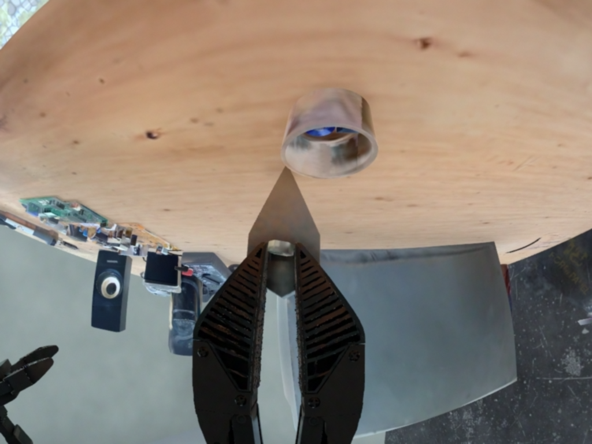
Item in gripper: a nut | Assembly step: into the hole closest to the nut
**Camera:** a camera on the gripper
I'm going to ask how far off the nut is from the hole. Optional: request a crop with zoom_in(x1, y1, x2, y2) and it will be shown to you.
zoom_in(240, 210, 340, 310)
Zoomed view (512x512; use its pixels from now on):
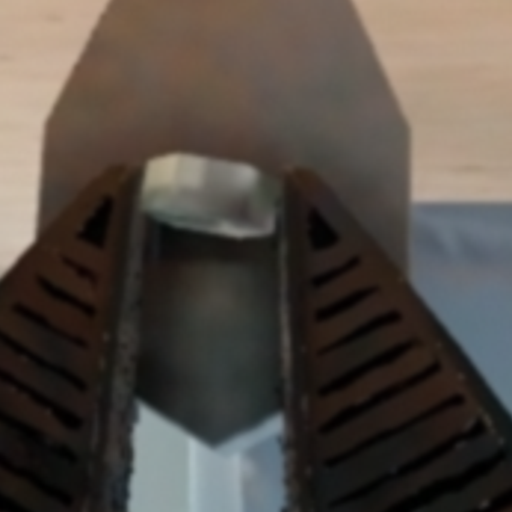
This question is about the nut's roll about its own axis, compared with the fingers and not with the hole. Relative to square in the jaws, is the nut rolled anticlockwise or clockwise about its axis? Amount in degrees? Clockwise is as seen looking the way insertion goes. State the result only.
9° clockwise
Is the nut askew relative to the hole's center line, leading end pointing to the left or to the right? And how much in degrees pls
4° left
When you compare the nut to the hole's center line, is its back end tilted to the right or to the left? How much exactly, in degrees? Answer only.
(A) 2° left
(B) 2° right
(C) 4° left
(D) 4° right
D
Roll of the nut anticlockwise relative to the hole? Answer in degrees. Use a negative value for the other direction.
-8
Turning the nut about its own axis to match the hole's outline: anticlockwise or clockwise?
anticlockwise
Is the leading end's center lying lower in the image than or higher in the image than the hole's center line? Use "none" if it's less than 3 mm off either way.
none
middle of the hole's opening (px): (221, 230)
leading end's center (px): (211, 207)
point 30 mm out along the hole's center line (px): (193, 152)
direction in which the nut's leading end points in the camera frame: [-0.03, 0.29, 0.96]
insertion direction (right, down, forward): [0.03, 0.34, 0.94]
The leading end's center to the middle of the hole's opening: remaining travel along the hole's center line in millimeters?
Can't tell exactly from nearly end-on: about 2 to 17 mm. A look from the side would help.
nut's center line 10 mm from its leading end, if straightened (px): (202, 182)
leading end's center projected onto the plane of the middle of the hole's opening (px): (218, 226)
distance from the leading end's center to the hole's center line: 0.4 mm
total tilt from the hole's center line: 5°
